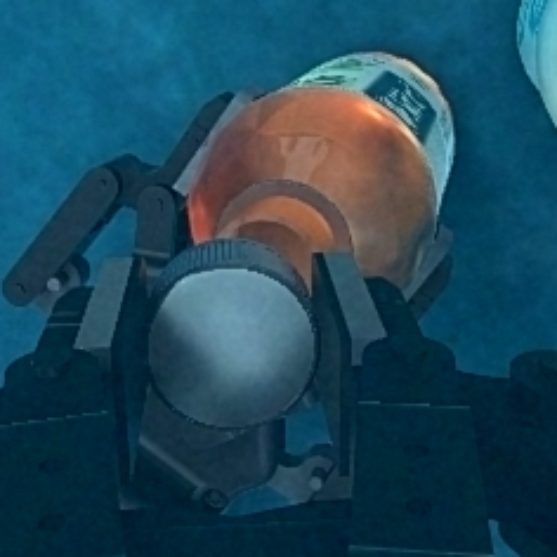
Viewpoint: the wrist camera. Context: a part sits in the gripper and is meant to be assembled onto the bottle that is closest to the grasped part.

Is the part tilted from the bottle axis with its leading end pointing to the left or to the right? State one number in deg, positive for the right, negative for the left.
-15
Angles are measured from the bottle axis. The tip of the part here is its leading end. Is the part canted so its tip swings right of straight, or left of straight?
Left
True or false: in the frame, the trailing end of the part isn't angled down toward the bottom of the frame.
True
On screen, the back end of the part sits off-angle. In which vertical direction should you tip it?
Down
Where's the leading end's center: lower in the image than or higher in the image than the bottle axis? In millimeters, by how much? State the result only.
0 mm
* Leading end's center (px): (230, 317)
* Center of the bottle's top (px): (265, 271)
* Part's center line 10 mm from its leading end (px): (231, 335)
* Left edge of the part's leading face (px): (147, 318)
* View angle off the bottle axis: 21°
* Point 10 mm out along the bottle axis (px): (254, 285)
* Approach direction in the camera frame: [0.21, -0.23, 0.95]
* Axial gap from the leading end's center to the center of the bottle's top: 29 mm
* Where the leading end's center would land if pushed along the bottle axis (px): (265, 271)
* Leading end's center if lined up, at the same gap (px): (229, 318)
